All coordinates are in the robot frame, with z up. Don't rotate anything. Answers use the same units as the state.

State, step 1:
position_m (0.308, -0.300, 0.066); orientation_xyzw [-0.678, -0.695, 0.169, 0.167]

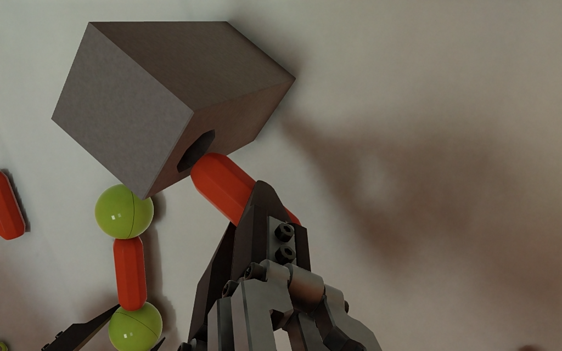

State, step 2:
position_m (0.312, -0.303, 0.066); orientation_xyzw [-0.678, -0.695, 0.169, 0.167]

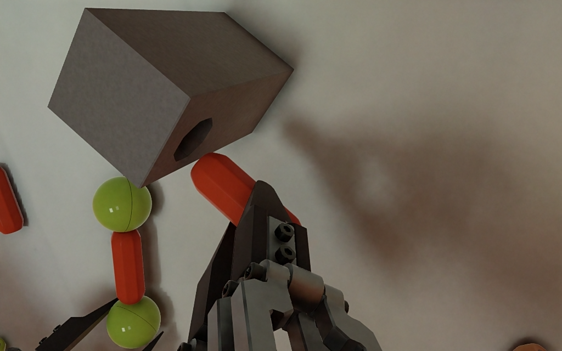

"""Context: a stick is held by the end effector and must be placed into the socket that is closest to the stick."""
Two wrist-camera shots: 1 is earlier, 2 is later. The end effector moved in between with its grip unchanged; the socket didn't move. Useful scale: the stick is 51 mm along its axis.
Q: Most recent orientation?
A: [-0.678, -0.695, 0.169, 0.167]
